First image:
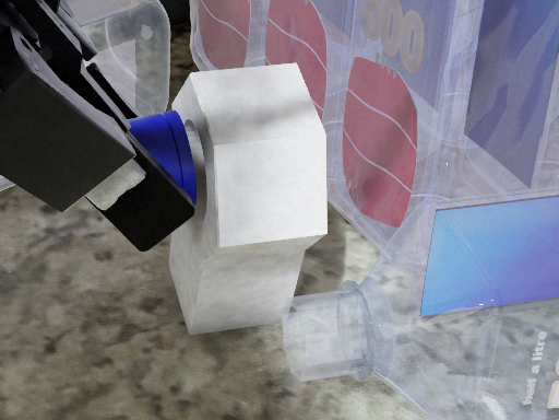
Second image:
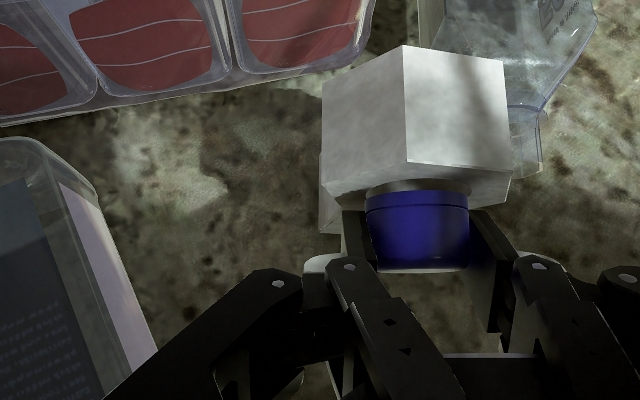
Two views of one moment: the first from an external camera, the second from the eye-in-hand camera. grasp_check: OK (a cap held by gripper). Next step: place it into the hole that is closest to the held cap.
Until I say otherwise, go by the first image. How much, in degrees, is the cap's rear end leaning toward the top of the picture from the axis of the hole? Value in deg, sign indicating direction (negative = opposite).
-5

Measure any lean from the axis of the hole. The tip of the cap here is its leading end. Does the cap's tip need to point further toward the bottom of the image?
Yes

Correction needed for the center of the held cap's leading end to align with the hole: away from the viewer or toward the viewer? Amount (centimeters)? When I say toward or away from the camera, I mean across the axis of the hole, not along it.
0.08 cm away

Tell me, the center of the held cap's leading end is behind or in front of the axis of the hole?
In front

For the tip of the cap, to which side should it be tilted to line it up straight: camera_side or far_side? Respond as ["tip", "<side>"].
["tip", "far_side"]
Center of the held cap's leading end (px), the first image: (183, 159)
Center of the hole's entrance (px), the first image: (193, 171)
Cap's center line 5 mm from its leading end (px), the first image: (168, 162)
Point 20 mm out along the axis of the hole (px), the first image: (131, 178)
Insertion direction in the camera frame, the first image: [0.96, -0.11, 0.27]
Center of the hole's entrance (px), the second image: (417, 194)
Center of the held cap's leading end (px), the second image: (415, 200)
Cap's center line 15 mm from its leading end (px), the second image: (417, 248)
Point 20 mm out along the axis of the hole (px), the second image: (420, 256)
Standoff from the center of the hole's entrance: 0.31 cm
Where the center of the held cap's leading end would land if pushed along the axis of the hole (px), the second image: (414, 191)
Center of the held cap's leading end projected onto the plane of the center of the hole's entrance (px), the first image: (192, 158)
